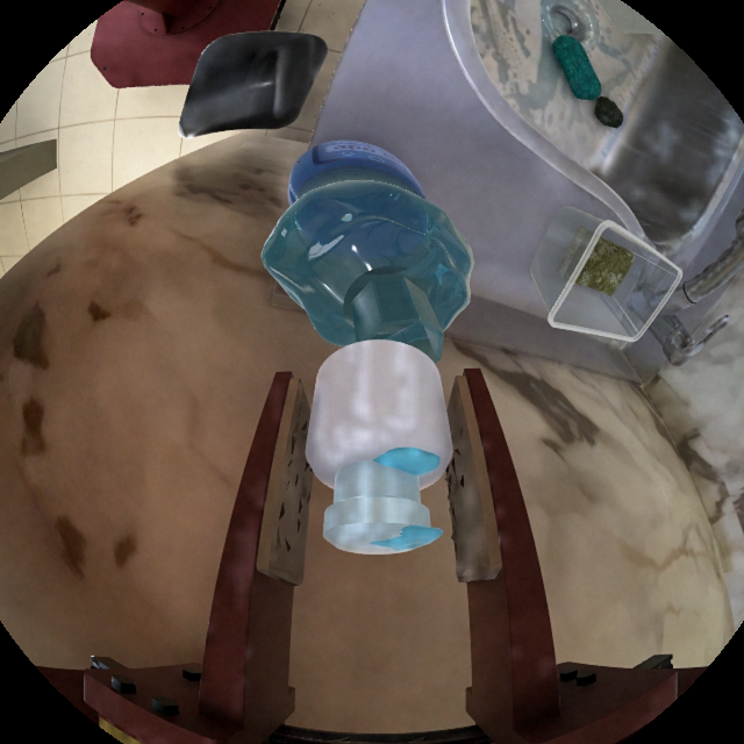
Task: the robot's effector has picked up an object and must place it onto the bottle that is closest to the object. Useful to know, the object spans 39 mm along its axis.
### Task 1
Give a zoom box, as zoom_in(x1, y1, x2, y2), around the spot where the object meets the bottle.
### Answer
zoom_in(160, 250, 550, 640)
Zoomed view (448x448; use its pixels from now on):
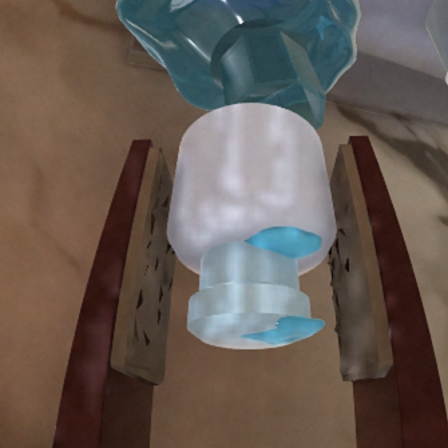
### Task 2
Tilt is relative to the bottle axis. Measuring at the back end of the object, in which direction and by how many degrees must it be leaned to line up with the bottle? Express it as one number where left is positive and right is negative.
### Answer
-7°
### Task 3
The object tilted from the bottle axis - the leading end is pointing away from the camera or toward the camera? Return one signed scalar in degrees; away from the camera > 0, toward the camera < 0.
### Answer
6
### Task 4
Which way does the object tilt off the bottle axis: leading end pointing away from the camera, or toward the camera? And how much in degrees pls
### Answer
6° away
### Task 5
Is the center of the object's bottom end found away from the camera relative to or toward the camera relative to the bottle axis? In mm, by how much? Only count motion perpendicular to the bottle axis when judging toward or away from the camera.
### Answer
2.1 mm toward
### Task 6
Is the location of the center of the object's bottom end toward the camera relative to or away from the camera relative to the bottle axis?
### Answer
toward
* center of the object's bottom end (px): [250, 159]
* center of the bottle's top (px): [277, 118]
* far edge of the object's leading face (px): [261, 200]
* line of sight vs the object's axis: 47°
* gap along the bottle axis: 12.0 mm
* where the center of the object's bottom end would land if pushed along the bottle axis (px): [243, 120]
